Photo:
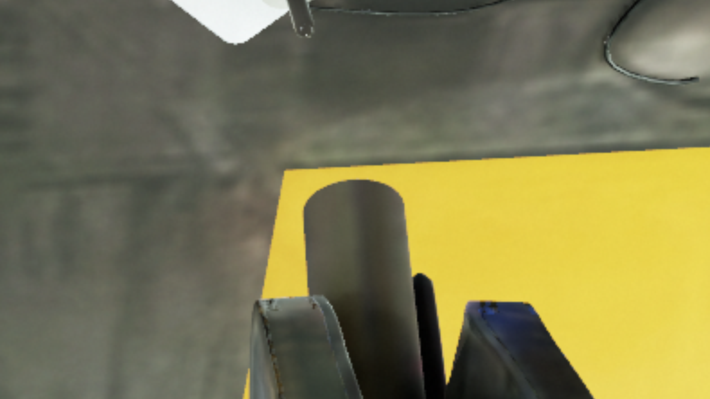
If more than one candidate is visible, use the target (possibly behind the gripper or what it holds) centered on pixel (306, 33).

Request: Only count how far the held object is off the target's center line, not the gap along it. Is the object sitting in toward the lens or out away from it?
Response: out
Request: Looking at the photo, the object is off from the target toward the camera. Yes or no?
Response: No
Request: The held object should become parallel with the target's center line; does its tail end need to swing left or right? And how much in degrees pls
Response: 10° right
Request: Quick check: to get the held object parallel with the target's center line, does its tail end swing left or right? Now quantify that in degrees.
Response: 10° right
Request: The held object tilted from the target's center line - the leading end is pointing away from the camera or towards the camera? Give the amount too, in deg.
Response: 7° towards
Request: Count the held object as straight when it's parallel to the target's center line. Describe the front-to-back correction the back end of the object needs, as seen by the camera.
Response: Leaning toward the camera
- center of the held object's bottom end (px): (353,207)
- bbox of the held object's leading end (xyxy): [302, 177, 403, 236]
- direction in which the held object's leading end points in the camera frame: [0.00, -0.84, 0.54]
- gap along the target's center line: 29.4 mm
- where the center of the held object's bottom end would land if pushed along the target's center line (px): (304,56)
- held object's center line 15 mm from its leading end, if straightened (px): (382,297)
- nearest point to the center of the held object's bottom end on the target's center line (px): (356,184)
